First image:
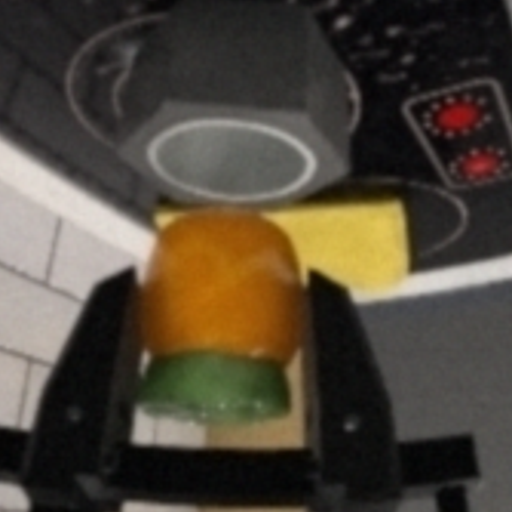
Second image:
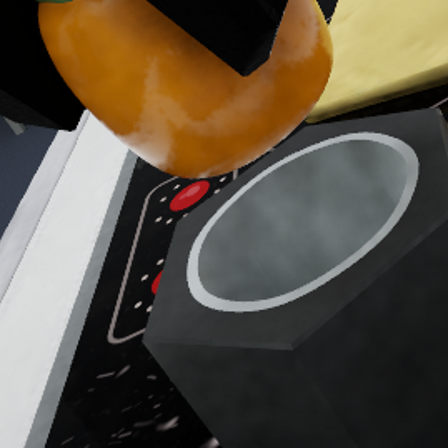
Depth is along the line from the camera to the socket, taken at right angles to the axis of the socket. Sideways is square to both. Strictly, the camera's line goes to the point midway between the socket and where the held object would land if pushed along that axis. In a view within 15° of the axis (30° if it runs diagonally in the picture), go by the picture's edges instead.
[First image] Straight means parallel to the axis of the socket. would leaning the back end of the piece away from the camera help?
yes
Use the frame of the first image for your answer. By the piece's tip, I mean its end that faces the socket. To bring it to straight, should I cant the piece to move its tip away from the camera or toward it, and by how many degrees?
Tip toward the camera, 5.4°
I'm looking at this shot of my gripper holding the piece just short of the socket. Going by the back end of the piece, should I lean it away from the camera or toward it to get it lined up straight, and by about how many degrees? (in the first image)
Away from the camera, 5.4°
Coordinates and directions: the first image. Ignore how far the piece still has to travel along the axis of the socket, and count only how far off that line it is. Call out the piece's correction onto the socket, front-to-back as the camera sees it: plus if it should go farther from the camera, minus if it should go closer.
-3 mm
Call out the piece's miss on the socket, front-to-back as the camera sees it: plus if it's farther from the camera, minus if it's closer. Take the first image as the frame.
+3 mm
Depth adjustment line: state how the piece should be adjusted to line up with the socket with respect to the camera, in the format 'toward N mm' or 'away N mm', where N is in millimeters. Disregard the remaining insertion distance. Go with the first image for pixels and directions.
toward 3 mm
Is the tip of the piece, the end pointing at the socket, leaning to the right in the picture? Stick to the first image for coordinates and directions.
No
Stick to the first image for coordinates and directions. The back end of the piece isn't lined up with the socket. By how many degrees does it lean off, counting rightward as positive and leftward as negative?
+1.5°
